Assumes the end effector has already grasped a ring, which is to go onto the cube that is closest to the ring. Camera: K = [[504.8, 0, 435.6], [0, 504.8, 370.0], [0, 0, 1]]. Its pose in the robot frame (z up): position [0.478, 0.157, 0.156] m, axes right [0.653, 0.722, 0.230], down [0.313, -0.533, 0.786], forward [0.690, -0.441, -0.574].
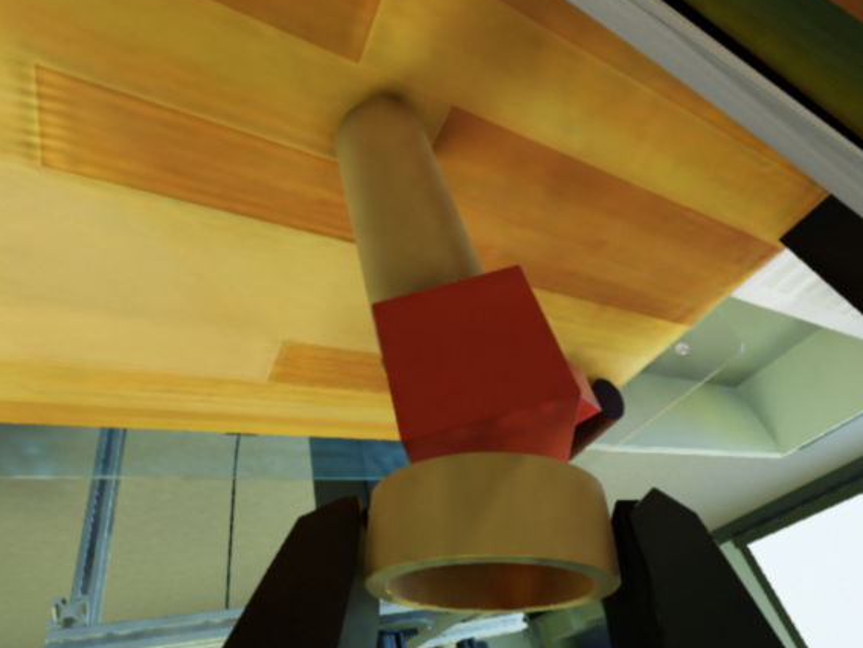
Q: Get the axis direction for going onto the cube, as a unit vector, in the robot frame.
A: [0.00, 0.00, -1.00]

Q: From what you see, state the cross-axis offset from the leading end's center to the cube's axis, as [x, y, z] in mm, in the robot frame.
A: [-2.1, 6.0, 0.0]

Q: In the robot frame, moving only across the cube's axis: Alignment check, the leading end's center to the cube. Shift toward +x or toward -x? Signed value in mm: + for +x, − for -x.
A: -2.1

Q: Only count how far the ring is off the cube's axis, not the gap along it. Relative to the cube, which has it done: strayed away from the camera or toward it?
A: away

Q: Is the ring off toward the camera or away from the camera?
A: away from the camera

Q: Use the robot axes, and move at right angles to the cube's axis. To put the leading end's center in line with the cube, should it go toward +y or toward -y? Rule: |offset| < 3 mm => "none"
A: +y

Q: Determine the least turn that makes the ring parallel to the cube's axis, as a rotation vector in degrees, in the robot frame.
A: [-11, 9, 0]

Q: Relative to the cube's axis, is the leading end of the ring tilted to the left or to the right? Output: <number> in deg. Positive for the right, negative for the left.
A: +14
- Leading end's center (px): [485, 502]
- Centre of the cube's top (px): [495, 457]
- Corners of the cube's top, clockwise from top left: [399, 442], [584, 391], [568, 468], [427, 508]
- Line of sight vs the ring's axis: 69°
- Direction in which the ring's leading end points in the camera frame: [0.01, -0.82, 0.58]
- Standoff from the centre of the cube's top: 5.5 mm
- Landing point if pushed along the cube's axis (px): [477, 474]
